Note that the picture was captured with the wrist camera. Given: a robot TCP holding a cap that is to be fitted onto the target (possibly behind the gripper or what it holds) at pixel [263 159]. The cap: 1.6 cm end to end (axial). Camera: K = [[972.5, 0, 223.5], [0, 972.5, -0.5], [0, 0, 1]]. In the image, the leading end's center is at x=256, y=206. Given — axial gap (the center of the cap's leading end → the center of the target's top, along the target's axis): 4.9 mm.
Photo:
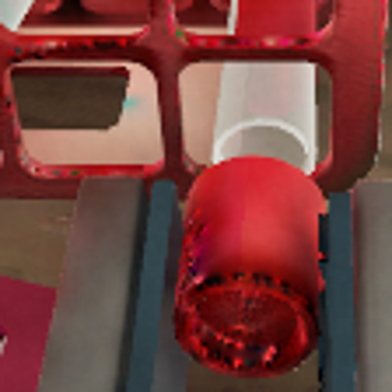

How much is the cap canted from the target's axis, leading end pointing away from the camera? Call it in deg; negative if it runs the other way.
1

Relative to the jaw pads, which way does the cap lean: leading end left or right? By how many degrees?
0°

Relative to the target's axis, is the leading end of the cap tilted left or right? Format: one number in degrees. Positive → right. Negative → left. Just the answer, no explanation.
1

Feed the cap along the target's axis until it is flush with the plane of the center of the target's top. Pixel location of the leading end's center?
x=257, y=173

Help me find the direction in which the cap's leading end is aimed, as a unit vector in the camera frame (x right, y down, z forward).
[0.08, -0.53, 0.85]

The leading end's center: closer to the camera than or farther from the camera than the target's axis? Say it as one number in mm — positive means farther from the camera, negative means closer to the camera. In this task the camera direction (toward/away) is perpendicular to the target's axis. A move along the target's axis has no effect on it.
2

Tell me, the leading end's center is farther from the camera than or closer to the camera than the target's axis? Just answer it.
Farther

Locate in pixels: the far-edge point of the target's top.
x=261, y=197

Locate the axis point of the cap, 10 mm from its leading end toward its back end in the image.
x=250, y=279

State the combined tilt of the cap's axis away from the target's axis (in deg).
2
